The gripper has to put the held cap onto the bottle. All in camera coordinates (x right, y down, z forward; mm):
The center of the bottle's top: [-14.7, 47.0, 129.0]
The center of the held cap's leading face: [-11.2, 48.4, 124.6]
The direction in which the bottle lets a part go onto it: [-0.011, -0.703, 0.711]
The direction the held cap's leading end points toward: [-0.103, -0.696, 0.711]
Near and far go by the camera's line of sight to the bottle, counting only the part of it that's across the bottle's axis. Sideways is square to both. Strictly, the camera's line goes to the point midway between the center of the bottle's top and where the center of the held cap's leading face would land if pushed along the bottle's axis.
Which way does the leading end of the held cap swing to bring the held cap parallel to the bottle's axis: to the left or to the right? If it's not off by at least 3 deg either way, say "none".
right
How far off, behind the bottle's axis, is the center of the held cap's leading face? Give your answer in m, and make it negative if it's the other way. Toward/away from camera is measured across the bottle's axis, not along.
-0.0025
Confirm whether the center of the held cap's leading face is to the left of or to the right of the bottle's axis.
right
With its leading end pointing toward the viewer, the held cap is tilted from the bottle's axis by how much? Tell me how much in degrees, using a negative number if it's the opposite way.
-0.8
